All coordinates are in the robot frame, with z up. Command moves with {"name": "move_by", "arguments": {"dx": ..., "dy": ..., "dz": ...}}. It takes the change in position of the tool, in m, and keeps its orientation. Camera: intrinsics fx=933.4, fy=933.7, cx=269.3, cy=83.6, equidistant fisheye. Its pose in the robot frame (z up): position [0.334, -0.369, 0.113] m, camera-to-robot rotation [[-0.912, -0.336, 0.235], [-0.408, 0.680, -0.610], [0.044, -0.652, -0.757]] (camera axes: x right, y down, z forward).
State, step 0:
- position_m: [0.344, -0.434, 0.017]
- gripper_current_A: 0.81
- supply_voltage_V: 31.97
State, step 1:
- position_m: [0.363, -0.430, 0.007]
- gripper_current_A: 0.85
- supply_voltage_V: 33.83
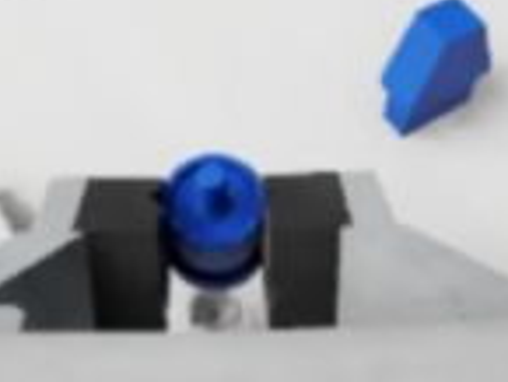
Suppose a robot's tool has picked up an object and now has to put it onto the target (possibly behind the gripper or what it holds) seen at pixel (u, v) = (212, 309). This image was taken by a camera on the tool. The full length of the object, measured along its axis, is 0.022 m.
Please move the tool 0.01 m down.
{"name": "move_by", "arguments": {"dx": 0.000, "dy": 0.000, "dz": -0.010}}
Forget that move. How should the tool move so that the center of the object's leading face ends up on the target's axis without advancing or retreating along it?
{"name": "move_by", "arguments": {"dx": 0.000, "dy": 0.002, "dz": 0.000}}
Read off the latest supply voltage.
33.83 V
